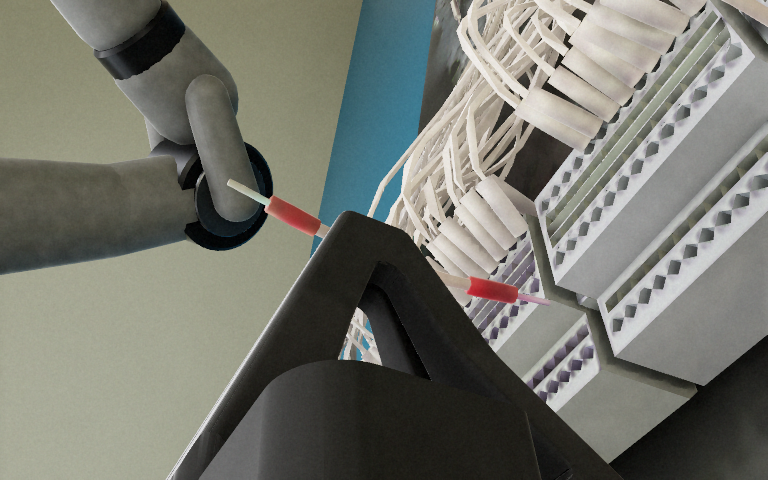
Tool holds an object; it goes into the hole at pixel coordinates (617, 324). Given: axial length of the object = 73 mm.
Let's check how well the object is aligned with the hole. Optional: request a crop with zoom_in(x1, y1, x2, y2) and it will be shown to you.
zoom_in(400, 160, 700, 460)
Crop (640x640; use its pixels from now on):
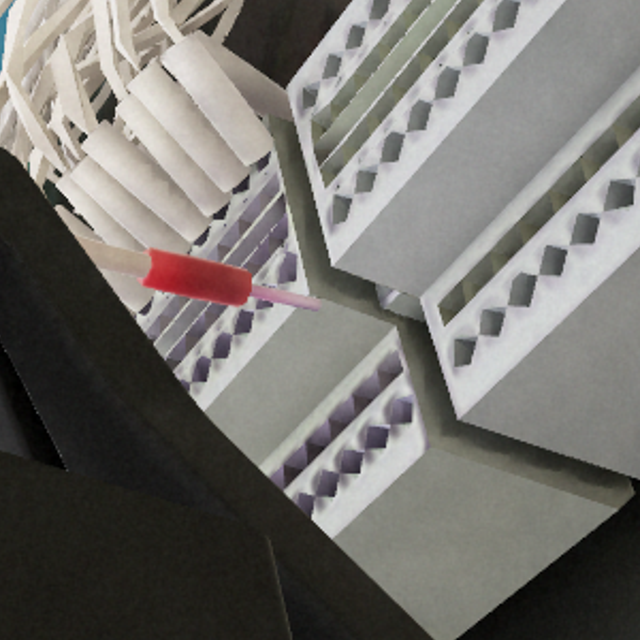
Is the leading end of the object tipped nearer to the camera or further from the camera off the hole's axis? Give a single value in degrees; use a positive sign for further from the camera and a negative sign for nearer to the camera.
5
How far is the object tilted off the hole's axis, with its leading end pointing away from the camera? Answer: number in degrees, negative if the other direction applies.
5
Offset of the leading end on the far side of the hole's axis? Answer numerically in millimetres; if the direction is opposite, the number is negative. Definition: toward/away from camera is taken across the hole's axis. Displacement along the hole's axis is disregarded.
-6.6
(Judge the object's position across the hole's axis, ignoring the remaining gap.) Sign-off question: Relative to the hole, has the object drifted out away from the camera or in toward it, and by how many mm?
In toward the camera, 6.6 mm
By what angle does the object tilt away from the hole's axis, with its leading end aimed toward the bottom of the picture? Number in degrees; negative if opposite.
1
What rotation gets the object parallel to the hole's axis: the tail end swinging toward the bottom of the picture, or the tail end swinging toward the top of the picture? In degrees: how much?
Down, 1°
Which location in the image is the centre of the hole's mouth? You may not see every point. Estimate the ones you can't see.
(463, 351)
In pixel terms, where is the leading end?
(318, 306)
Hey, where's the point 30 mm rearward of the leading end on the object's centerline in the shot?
(65, 212)
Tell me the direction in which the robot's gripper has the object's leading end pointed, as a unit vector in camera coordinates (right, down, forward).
[0.88, 0.33, 0.35]
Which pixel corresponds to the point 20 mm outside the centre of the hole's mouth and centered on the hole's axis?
(308, 298)
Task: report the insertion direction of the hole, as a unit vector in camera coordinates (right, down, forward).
[0.91, 0.32, 0.28]
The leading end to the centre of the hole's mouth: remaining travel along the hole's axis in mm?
22.4 mm
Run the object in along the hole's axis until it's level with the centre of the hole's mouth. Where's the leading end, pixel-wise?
(498, 368)
